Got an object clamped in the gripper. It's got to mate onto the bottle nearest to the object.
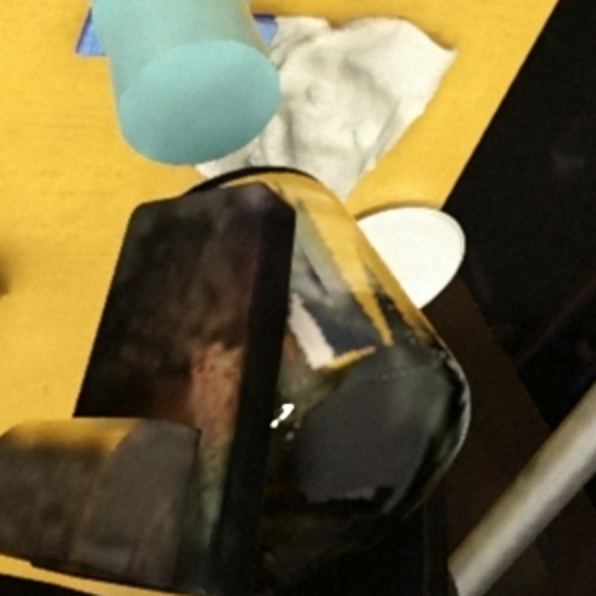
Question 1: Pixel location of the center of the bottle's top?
x=202, y=107

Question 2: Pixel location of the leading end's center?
x=233, y=261

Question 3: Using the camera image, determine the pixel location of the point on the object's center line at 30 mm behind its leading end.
x=325, y=458

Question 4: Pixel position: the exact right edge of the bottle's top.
x=281, y=82

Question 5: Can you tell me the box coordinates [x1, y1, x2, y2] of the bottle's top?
[117, 39, 281, 167]

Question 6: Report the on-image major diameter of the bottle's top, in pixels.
168 px

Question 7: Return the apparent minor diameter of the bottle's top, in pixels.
121 px

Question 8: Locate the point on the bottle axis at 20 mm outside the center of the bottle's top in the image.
x=226, y=187

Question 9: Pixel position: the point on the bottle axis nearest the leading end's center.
x=248, y=257

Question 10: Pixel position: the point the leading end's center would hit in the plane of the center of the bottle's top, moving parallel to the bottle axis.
x=190, y=110

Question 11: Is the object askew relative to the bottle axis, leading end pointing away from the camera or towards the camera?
away

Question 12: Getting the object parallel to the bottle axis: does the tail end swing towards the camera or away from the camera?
away

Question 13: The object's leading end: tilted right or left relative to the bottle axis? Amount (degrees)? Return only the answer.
left, 7.7°
